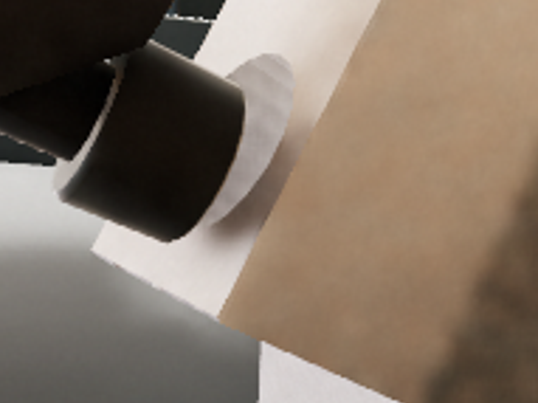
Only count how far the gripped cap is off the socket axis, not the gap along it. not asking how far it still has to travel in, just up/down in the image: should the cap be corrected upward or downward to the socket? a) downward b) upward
b
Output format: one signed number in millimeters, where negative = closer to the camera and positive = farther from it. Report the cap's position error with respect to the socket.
-8.3
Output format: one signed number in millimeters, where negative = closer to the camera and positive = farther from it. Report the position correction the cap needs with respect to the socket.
8.3
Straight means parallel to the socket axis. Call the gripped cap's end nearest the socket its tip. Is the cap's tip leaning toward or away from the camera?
It's leaning toward the camera.
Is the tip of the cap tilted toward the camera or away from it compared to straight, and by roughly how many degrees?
Toward the camera, 9°
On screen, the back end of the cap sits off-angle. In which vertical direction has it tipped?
Down
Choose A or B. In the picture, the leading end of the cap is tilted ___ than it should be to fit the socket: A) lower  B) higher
B
